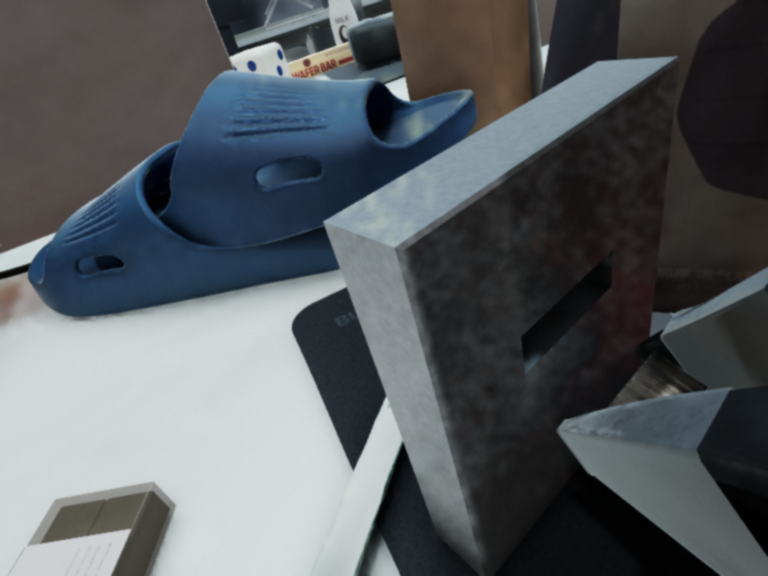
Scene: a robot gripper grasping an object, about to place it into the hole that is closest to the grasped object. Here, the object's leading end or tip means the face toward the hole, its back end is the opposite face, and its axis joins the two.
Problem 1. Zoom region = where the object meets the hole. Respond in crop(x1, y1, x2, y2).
crop(388, 170, 768, 550)
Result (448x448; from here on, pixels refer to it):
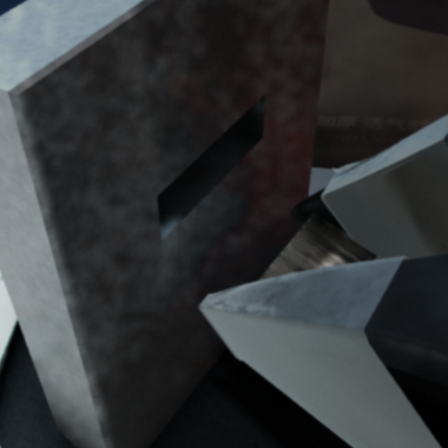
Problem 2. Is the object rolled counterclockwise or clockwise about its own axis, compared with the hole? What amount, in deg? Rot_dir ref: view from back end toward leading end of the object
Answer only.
counterclockwise, 1°
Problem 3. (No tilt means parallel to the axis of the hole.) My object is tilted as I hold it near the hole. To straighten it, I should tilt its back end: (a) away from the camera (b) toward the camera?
b
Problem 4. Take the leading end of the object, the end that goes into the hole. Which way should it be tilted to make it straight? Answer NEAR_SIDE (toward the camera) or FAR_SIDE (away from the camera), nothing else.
FAR_SIDE
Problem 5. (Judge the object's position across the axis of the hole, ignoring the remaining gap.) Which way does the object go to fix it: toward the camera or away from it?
Toward the camera, 16 mm.
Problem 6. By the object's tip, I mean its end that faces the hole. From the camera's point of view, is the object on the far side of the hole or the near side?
The far side
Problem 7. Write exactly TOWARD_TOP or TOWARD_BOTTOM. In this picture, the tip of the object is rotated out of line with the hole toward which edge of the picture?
TOWARD_TOP
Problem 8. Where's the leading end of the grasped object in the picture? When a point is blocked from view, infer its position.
(268, 267)
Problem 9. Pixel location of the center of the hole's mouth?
(215, 164)
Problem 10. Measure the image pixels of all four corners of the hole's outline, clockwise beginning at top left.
(157, 196), (265, 93), (263, 137), (161, 241)
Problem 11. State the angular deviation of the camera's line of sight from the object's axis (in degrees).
90°
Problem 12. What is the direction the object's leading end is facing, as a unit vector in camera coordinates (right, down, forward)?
[-0.68, -0.55, 0.49]
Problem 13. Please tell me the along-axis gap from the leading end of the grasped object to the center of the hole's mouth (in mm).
10 mm
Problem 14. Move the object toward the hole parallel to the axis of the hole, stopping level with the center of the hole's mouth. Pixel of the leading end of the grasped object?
(218, 243)
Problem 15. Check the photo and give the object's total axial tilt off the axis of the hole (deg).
20°
